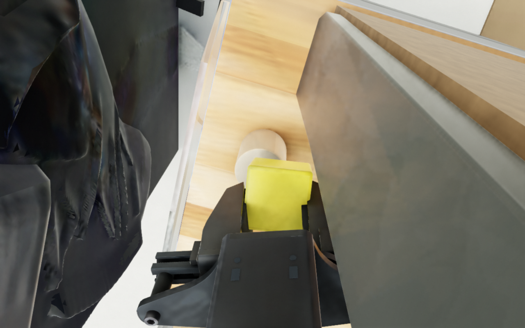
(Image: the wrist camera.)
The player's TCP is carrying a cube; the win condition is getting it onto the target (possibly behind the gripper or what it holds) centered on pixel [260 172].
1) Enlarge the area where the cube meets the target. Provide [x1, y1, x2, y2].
[190, 130, 340, 280]
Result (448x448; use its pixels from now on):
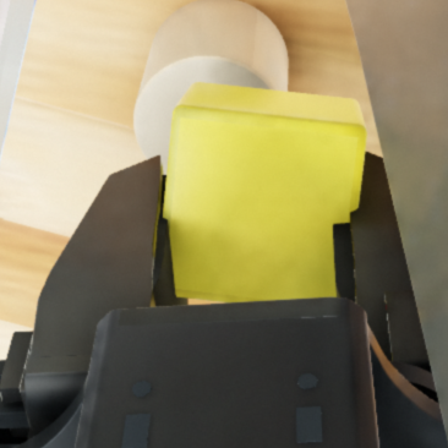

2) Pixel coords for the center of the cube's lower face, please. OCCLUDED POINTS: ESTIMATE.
(266, 173)

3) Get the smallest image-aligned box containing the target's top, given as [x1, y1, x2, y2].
[132, 56, 286, 192]

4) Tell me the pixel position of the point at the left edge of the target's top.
(132, 119)

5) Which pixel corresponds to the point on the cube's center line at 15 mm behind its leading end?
(262, 193)

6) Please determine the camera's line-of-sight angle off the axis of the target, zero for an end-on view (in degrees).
28

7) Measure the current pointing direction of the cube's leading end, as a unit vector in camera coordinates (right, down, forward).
[0.08, -0.15, 0.98]

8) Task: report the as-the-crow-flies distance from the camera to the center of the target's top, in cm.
21.5 cm

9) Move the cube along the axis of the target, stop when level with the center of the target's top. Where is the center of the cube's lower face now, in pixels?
(268, 130)

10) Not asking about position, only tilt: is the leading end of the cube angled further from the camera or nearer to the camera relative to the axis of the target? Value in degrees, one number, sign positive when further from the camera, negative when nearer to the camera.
18

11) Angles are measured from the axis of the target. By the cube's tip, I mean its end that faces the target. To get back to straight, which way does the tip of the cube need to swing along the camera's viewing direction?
Toward the camera

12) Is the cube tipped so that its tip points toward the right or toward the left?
Its tip points toward the right.

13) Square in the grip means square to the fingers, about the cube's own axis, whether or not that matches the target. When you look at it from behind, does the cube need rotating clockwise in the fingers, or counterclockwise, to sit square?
counterclockwise
